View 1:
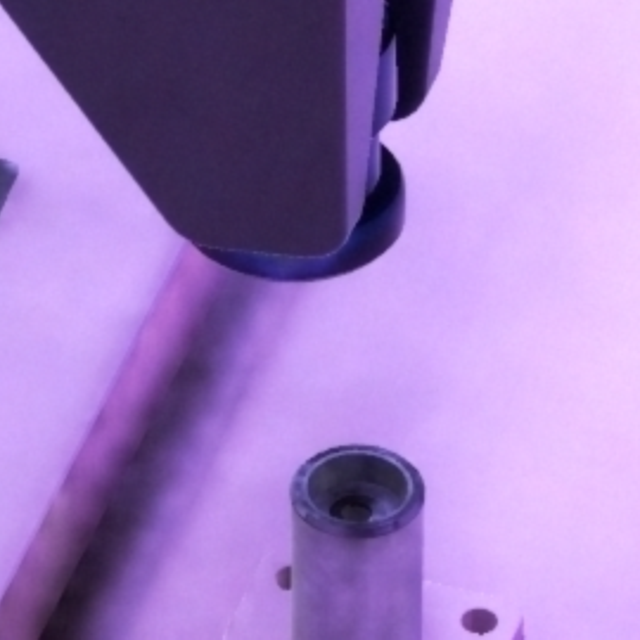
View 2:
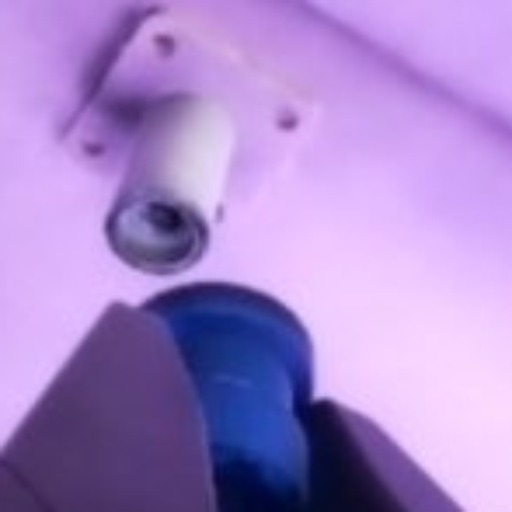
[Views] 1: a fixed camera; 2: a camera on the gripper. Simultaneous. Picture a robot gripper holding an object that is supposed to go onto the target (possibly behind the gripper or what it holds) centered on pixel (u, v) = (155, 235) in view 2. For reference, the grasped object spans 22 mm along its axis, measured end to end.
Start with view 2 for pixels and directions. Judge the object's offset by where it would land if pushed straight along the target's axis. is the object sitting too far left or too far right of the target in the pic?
too far right
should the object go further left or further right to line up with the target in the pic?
further left
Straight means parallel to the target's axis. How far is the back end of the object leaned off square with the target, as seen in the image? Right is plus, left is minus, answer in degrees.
5.5°
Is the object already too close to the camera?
Yes
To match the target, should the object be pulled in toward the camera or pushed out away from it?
Pushed out
